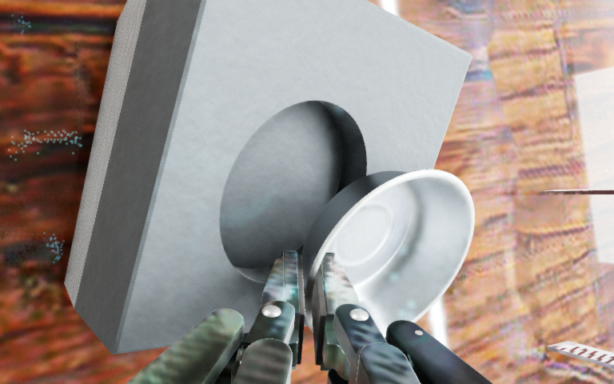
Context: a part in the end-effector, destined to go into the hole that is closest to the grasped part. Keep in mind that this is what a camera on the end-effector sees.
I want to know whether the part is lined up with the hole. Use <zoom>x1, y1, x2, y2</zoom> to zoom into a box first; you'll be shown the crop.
<zoom>140, 24, 500, 384</zoom>
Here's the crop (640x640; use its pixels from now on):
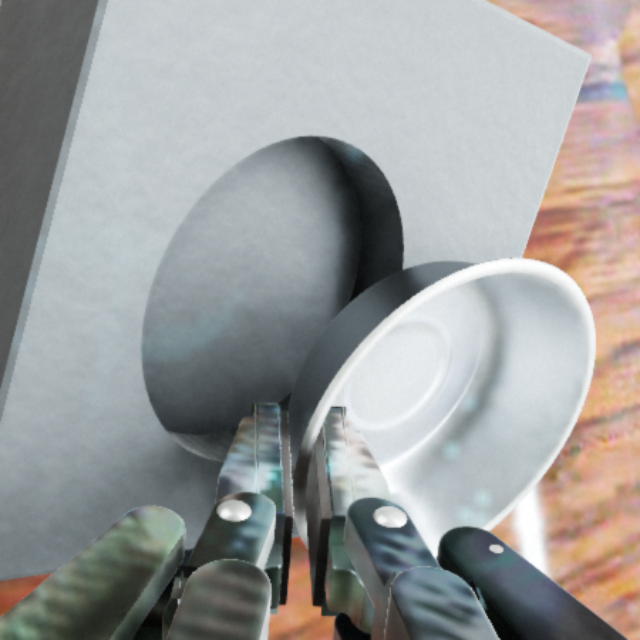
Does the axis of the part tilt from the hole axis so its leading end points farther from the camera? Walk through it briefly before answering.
Leading end at (393, 375)
20 mm back along its center line: (451, 425)
If it were straight, that would be at (465, 412)
The difference has a component of 4.6 px closer to the camera
At about 2.55 px/mm, that's 4.6 / 2.55 = 1.8 mm
Its rear end leans asin(1.8 / 20) = 5° that way, so its leading end points farther from the camera
So: Yes
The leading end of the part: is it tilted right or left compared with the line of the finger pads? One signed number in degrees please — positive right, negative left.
-29
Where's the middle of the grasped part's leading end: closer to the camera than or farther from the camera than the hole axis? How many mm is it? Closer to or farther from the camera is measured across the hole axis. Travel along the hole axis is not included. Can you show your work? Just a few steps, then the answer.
Leading end at (393, 375), hole at (286, 305)
Gap along the axis ≈ 7.6 mm
Pushed straight in, it lands at (369, 362)
Its miss has a component of 99.5 px farther from the camera
Scale that way ≈ 3.01 px/mm
Offset = 99.5 / 3.01 = 33.1 mm
So: 33.1 mm farther
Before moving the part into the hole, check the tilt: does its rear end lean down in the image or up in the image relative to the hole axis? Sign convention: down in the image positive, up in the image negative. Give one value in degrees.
11
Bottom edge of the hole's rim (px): (206, 458)
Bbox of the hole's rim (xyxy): [141, 135, 403, 462]
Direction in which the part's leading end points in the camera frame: [-0.51, -0.46, 0.72]
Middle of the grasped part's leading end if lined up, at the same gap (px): (311, 318)
